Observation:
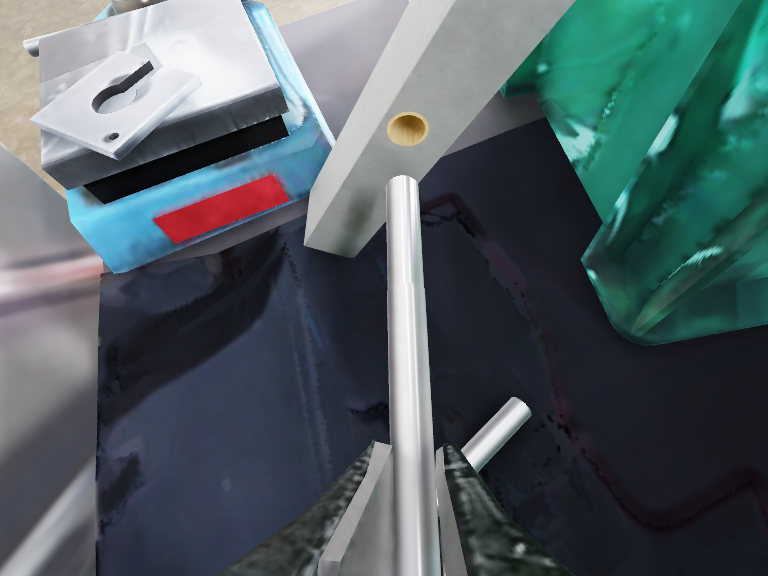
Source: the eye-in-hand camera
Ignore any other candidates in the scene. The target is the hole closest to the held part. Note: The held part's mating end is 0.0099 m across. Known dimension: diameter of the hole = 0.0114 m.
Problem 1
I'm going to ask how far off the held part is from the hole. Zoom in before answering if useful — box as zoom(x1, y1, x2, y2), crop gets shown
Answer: zoom(310, 80, 590, 360)
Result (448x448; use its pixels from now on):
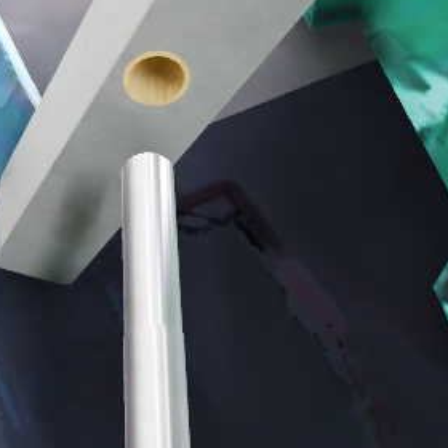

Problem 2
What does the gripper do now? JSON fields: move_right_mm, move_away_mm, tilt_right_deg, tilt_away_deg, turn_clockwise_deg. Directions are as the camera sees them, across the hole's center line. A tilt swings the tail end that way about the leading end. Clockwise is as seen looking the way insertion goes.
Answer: {"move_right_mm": 2.3, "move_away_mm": -1.7, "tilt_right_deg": -1, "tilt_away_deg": -6, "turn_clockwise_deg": 0}
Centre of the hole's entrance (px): (156, 79)
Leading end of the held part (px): (147, 166)
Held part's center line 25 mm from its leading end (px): (151, 283)
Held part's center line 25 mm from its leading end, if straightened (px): (149, 276)
